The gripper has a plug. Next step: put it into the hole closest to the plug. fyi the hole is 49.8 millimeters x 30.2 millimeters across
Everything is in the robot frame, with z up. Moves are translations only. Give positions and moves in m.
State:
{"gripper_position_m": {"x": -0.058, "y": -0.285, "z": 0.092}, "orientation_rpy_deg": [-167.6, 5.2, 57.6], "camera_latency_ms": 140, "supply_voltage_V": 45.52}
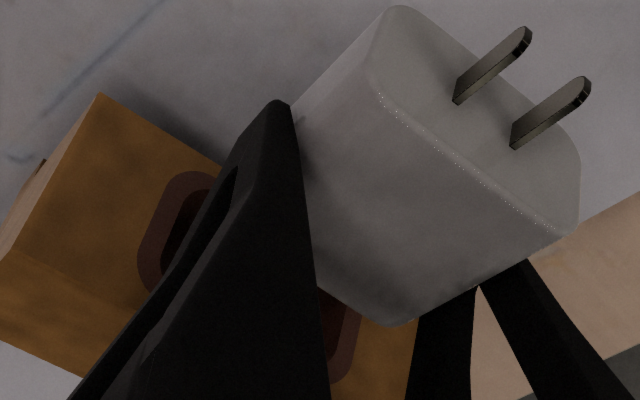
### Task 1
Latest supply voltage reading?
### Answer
45.52 V
